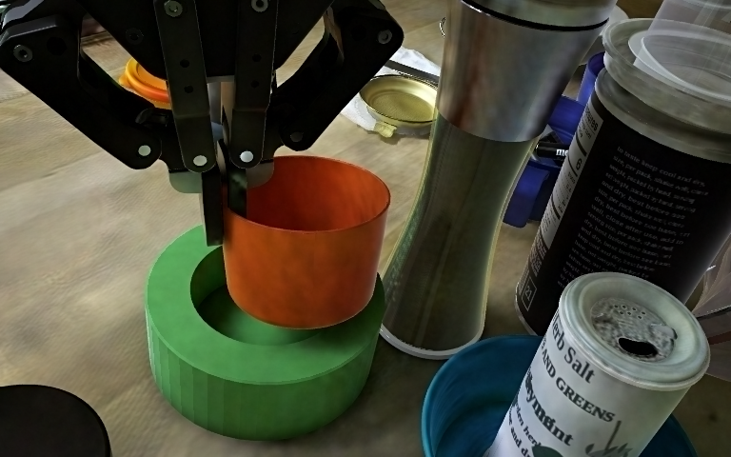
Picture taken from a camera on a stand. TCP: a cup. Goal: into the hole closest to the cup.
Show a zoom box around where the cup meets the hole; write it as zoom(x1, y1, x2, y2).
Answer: zoom(50, 37, 470, 457)
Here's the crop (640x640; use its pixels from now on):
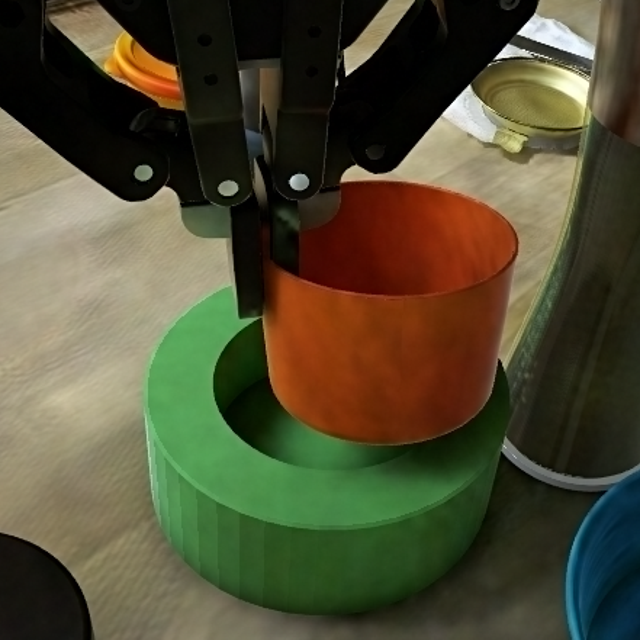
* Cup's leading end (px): [382, 384]
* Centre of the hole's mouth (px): [333, 379]
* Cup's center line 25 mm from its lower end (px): [385, 312]
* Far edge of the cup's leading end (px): [387, 330]
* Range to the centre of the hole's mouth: 30.9 cm
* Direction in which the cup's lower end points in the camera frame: [-0.08, 0.87, 0.49]
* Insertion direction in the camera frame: [-0.15, 0.76, 0.63]
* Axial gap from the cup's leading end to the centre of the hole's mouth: 5.6 mm
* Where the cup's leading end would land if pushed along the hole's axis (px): [380, 397]
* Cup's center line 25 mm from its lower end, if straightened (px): [390, 322]
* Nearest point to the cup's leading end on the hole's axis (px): [334, 366]
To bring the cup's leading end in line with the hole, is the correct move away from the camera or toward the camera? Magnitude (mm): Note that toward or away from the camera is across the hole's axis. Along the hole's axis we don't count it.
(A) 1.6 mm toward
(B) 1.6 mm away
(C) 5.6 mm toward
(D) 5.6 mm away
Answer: D
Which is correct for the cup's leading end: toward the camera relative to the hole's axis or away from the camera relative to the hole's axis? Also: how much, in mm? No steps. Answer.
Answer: Toward, 5.6 mm
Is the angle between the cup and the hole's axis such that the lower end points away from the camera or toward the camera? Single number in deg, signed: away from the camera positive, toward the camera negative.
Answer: -11
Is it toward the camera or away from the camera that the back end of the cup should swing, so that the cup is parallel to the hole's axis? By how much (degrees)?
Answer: Toward, 11°
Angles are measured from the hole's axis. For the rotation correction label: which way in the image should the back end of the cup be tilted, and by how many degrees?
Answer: Right, 4°
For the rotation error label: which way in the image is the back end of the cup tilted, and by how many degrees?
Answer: Left, 4°
